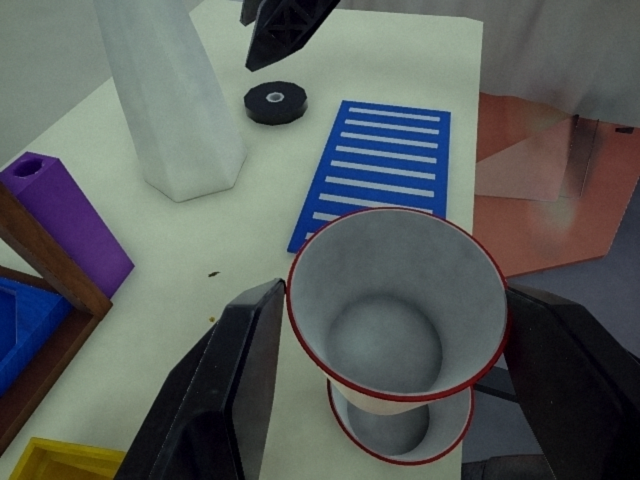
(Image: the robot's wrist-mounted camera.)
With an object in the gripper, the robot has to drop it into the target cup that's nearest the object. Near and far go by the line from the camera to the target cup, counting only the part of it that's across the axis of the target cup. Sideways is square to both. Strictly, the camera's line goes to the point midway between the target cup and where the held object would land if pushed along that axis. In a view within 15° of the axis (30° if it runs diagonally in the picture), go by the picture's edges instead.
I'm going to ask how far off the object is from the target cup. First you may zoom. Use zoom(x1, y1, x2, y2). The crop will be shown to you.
zoom(250, 150, 580, 480)
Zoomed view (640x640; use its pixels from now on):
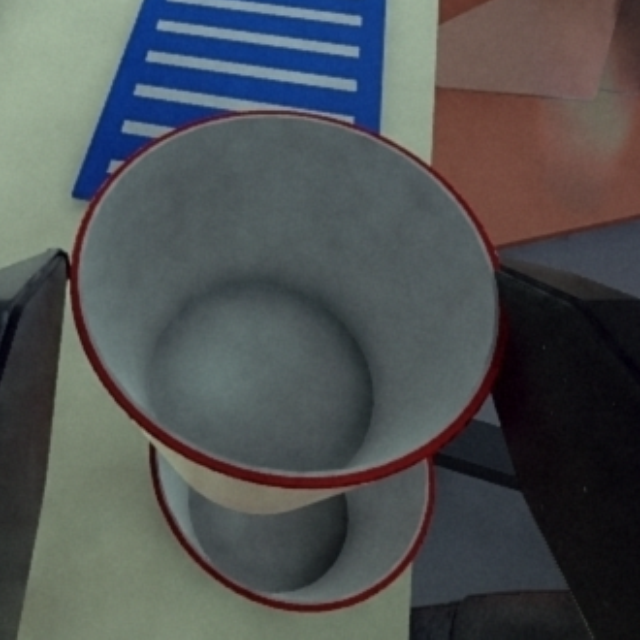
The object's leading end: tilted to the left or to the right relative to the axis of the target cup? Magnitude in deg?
1 degree right
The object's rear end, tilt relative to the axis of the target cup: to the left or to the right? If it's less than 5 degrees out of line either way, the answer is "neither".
neither
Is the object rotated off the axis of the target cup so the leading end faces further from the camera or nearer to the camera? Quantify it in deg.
1 degree further
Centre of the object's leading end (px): [253, 409]
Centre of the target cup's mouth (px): [289, 450]
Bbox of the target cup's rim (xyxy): [158, 330, 422, 600]
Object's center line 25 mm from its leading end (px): [265, 349]
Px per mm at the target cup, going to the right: 5.5
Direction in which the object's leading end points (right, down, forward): [0.06, 0.62, 0.78]
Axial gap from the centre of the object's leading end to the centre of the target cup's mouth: 13.9 mm
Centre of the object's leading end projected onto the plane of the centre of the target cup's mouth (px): [246, 436]
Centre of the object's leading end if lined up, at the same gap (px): [300, 424]
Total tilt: 2 degrees
